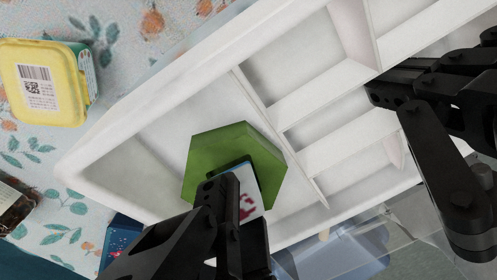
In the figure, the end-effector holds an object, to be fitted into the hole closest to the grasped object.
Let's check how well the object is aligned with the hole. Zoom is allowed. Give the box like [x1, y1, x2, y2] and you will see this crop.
[180, 130, 280, 230]
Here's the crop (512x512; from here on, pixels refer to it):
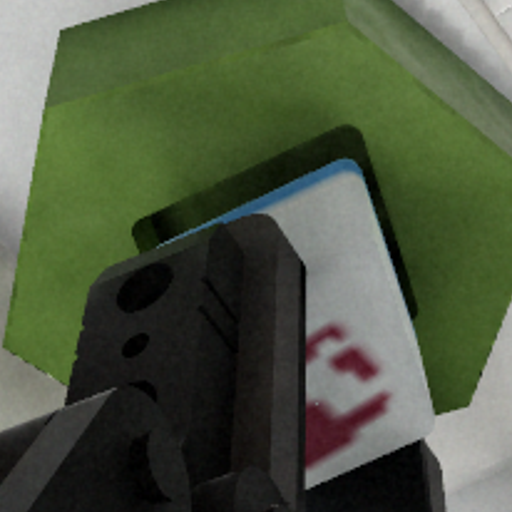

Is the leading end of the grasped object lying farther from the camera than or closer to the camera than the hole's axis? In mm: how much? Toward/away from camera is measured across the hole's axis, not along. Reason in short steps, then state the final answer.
Leading end at (278, 293), hole at (275, 273)
Gap along the axis ≈ 1.4 mm
Pushed straight in, it lands at (277, 286)
Its miss has a component of 12.5 px farther from the camera
Scale that way ≈ 6.15 px/mm
Offset = 12.5 / 6.15 = 2.0 mm
=> farther, 2.0 mm

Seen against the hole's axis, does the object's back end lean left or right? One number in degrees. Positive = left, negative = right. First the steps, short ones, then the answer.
Leading end at (278, 293)
10 mm back along its center line: (283, 346)
If it were straight, that would be at (282, 346)
The difference has a component of 1.3 px right
At about 8.29 px/mm, that's 1.3 / 8.29 = 0.2 mm
Its back end leans asin(0.2 / 10) = 1° that way, so its leading end points left
=> -1

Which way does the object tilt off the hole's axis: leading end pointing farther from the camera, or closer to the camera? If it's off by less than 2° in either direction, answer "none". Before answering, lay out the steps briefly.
If it were straight, the object would be seen about 40° from end-on
It's seen about 39° from end-on
Its back end leans 40 - 39 = 1° closer to the camera, so its leading end points farther from the camera
=> none

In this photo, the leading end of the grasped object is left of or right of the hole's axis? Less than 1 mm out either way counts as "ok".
ok

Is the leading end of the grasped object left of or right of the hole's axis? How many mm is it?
right, 0.2 mm
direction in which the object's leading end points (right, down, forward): [-0.11, -0.48, 0.87]
